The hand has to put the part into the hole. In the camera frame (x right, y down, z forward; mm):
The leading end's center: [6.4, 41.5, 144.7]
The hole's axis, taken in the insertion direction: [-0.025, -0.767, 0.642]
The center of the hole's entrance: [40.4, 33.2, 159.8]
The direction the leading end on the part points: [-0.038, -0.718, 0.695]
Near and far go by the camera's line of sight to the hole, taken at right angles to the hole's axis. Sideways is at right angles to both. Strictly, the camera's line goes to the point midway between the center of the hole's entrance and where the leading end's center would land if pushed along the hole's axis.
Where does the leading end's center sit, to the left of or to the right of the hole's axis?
left
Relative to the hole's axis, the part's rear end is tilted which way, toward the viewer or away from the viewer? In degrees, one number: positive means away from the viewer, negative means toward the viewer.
-4.0
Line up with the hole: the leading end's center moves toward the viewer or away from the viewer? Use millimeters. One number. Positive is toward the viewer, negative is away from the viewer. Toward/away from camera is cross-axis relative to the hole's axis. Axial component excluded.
-12.2
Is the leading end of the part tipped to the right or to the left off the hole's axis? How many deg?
left, 1.5°
